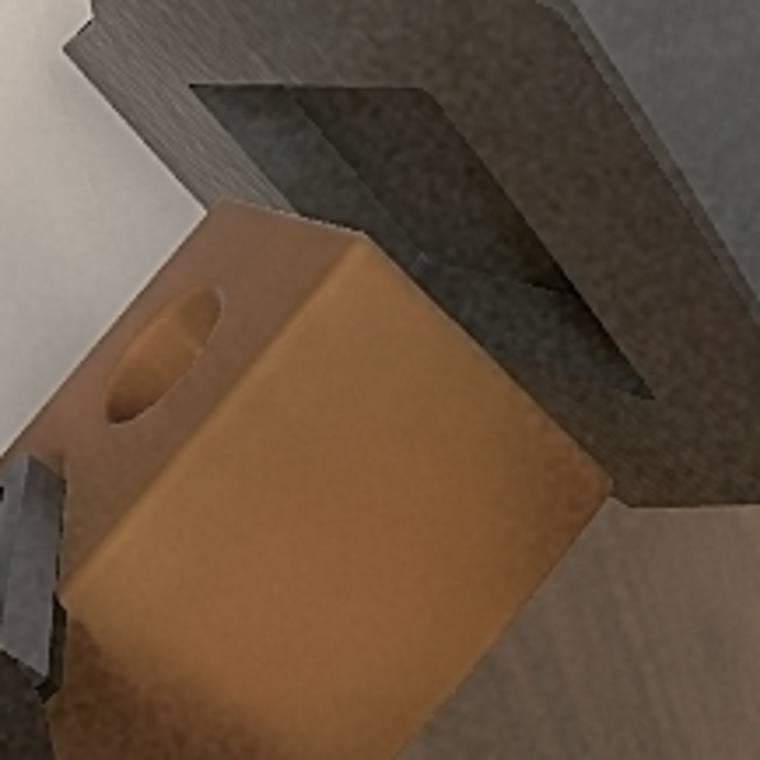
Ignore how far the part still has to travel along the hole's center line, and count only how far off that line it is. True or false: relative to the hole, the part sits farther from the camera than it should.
True
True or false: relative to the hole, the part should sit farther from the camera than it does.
False
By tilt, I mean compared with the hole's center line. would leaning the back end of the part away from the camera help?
no
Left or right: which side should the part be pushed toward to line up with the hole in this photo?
left
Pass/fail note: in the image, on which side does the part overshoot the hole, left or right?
Right
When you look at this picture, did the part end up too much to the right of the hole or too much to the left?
right
